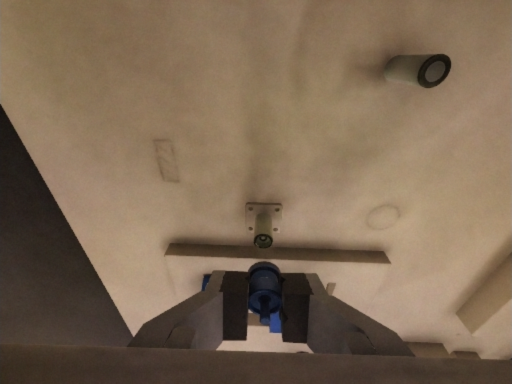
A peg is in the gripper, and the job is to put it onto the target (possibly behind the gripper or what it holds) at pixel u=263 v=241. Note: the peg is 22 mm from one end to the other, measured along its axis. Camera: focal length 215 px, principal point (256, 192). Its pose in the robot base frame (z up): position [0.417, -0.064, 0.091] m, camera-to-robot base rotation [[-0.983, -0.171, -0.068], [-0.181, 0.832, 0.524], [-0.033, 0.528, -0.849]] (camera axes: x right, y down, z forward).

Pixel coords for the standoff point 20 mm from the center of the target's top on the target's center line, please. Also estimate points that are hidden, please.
(263, 283)

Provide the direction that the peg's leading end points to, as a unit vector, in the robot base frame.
[-0.02, 0.19, -0.98]

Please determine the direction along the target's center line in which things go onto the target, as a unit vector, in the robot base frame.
[0.00, 0.00, -1.00]

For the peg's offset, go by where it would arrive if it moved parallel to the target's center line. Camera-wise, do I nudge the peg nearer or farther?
nearer

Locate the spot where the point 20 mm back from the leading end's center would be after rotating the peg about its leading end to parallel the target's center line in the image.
(263, 322)

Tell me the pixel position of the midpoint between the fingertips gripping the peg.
(263, 286)

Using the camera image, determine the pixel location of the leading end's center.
(264, 274)

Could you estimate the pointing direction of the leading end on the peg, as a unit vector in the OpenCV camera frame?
[0.02, -0.36, 0.93]

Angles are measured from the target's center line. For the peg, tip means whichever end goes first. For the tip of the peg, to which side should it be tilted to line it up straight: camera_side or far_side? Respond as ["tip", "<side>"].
["tip", "camera_side"]

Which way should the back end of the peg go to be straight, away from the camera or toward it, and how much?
Away from the camera, 11 degrees.

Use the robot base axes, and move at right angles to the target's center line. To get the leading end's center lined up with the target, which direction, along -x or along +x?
+x

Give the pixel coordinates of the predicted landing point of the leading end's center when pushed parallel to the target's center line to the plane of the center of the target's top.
(264, 262)

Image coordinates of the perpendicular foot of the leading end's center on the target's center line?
(263, 253)

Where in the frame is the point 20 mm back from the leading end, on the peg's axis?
(265, 315)

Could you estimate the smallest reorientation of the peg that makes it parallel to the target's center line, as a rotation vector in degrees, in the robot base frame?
[-11, -1, 0]

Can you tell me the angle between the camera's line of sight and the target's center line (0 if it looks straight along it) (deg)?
45°

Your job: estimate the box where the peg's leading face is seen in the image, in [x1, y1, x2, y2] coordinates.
[247, 260, 280, 287]

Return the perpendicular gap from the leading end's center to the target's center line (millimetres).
12.6 mm
